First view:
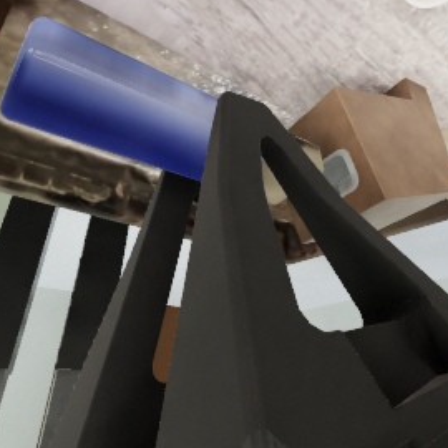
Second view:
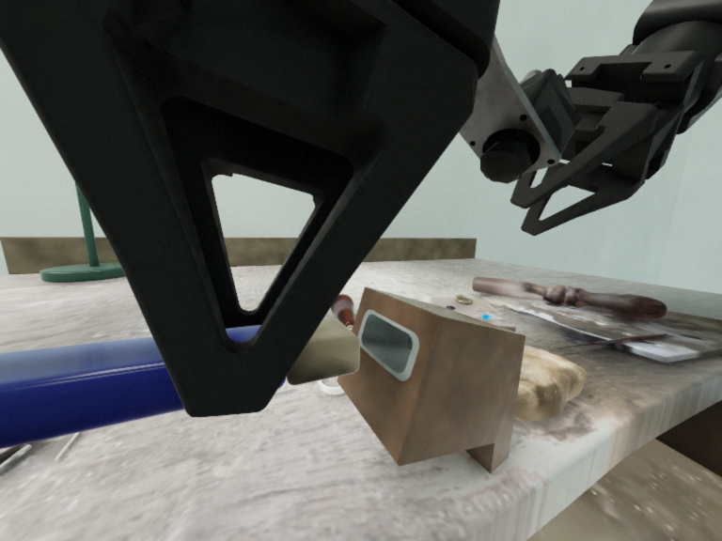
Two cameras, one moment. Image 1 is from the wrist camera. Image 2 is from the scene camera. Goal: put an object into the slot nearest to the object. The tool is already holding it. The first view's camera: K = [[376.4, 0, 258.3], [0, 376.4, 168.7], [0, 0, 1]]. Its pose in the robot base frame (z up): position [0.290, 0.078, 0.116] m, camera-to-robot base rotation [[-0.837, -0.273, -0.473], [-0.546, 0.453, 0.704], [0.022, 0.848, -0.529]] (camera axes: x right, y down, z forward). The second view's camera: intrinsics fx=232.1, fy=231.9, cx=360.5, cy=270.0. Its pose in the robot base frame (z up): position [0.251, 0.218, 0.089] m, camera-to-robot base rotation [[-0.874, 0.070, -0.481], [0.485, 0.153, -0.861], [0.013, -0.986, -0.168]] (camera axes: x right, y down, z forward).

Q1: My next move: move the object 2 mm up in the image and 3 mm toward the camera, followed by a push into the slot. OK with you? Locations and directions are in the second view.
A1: No. Tilt the object's back end 13 degrees up in the image and 12 degrees toward the camera, pivoting on its leading end. Turn it 4 degrees clockwise, as seen from its back end. Then make that move, and slide it straight in.
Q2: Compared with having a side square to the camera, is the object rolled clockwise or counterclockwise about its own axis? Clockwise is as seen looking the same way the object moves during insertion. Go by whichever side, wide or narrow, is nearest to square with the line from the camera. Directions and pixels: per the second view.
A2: clockwise
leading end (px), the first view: [297, 176]
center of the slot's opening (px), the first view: [321, 185]
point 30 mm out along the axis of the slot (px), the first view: [251, 189]
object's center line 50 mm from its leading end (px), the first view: [153, 117]
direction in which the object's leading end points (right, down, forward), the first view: [0.77, 0.30, 0.57]
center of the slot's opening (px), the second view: [383, 340]
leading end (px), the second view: [347, 341]
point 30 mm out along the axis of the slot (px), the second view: [295, 329]
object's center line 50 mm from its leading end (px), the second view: [143, 372]
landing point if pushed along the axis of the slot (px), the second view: [377, 345]
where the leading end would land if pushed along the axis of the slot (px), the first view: [323, 175]
